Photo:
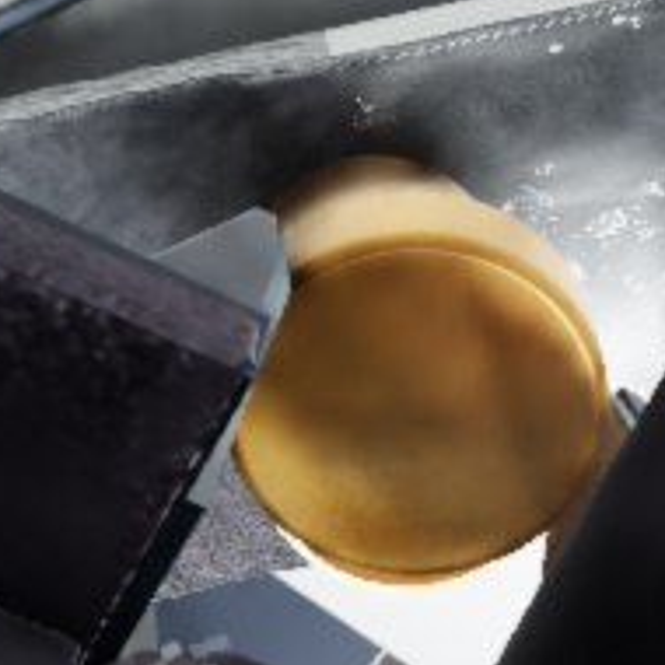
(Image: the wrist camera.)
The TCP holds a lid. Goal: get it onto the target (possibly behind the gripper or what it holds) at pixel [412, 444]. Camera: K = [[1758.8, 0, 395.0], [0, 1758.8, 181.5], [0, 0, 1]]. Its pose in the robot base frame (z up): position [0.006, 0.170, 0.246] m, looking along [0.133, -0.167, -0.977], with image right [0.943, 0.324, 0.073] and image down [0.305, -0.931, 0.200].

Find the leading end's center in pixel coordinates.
(414, 361)

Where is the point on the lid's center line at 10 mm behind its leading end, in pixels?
(415, 414)

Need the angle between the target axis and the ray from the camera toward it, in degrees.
21

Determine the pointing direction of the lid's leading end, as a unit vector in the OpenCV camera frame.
[0.00, -0.36, 0.93]

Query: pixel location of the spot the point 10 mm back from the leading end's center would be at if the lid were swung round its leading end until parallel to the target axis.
(424, 396)

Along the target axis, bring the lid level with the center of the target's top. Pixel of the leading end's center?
(409, 343)

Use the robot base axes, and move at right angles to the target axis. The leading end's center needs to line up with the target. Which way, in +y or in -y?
-y

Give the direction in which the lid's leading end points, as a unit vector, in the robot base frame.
[0.01, 0.18, -0.98]

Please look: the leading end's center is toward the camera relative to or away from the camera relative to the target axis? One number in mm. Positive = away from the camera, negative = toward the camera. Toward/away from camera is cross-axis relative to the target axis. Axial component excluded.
-9.8

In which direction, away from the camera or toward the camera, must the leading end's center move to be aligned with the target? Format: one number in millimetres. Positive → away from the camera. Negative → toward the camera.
+9.8

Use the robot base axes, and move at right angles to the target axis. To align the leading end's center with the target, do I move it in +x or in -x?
+x

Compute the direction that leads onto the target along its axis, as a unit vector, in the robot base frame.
[0.00, 0.00, -1.00]

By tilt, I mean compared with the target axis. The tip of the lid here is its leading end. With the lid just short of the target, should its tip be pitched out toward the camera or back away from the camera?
Back away from the camera

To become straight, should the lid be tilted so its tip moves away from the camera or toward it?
It should be tilted so its tip moves away from the camera.

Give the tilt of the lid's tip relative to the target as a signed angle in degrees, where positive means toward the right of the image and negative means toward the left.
+6°

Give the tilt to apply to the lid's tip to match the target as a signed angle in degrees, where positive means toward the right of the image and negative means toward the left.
-6°
